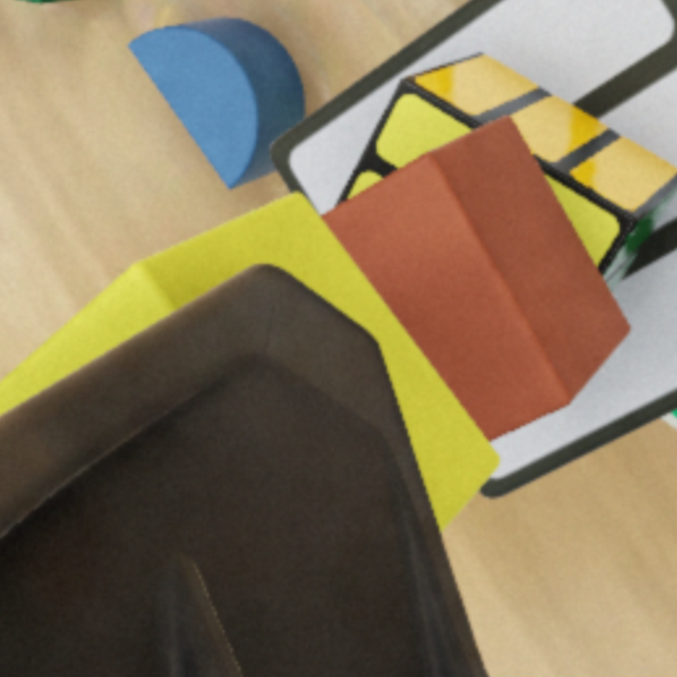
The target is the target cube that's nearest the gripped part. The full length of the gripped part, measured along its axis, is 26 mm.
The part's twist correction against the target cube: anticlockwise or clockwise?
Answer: The twist correction is clockwise.
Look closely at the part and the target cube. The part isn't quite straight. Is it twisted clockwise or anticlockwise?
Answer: anticlockwise
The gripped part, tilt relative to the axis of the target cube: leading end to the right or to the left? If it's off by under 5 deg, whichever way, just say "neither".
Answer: neither
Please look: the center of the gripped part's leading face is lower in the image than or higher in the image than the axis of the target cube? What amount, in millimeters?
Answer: Higher, 0.3 mm
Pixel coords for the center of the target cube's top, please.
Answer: [383, 340]
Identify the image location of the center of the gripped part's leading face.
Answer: [285, 411]
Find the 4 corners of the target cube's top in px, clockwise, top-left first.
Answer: [209, 280], [428, 148], [574, 405], [343, 513]
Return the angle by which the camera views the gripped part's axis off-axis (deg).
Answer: 30.3 deg
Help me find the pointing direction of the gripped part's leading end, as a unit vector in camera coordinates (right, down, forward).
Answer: [0.44, -0.28, 0.85]
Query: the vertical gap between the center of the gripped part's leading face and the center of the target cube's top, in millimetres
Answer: 22.4 mm
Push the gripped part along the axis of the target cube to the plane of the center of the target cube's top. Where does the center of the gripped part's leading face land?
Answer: [384, 337]
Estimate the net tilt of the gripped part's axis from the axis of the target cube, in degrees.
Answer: 0.2 deg
